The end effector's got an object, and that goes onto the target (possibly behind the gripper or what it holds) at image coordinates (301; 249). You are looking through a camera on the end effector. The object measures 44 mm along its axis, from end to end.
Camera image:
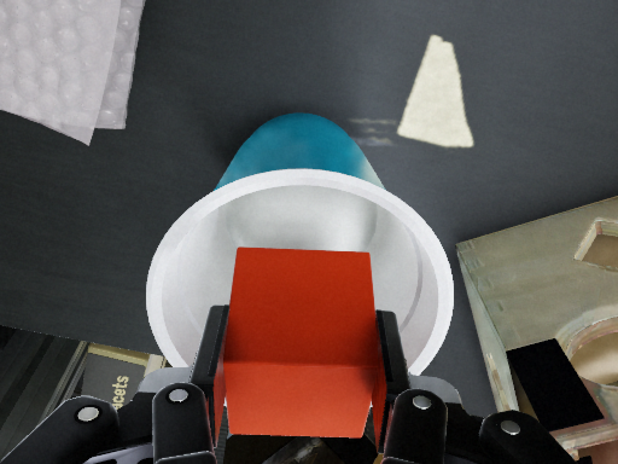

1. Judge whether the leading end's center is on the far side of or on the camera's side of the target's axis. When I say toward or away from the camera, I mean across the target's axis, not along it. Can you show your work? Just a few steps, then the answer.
Leading end at [301, 290], target at [301, 249]
Gap along the axis ≈ 26.2 mm
Pushed straight on, it lands at [300, 252]
Its miss has a component of 3.4 px away from the camera
Scale that way ≈ 2.19 px/mm
Offset = 3.4 / 2.19 = 1.6 mm
Final answer: Far side

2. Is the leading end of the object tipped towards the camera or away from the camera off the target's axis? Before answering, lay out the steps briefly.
Leading end at [301, 290]
30 mm back along its center line: [299, 364]
If it were straight, that would be at [301, 345]
The difference has a component of 21.6 px away from the camera
At about 2.48 px/mm, that's 21.6 / 2.48 = 8.7 mm
Its back end leans asin(8.7 / 30) = 17° that way, so its leading end points towards the camera
Final answer: Towards

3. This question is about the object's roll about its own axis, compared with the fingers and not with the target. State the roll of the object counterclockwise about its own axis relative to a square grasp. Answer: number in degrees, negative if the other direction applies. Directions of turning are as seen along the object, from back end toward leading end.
0

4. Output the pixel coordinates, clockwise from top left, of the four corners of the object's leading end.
[236, 245], [370, 250], [355, 328], [241, 324]

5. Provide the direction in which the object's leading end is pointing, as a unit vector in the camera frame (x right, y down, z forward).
[0.01, -0.71, 0.70]
